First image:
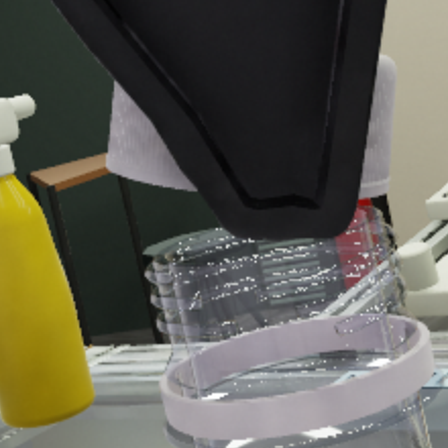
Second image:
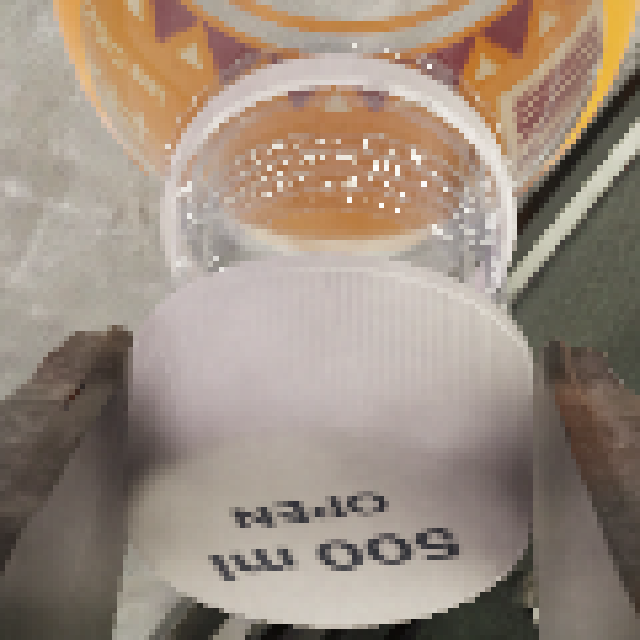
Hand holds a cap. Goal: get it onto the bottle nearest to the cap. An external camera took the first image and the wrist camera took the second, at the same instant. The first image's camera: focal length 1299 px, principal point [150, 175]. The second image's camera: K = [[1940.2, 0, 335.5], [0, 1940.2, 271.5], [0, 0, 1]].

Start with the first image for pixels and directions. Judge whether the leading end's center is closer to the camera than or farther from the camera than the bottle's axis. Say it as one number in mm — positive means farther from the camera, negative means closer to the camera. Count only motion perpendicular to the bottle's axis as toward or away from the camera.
+0.1
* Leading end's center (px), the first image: [246, 176]
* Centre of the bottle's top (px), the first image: [261, 235]
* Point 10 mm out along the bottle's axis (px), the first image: [241, 144]
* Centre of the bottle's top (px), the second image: [331, 325]
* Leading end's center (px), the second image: [331, 375]
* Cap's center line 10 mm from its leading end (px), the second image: [327, 490]
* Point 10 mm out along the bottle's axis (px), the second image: [329, 406]
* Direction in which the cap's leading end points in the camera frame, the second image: [0.02, -0.79, 0.61]
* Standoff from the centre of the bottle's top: 6.6 mm
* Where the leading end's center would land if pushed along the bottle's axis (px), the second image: [333, 322]
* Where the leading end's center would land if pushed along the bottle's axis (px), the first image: [259, 235]
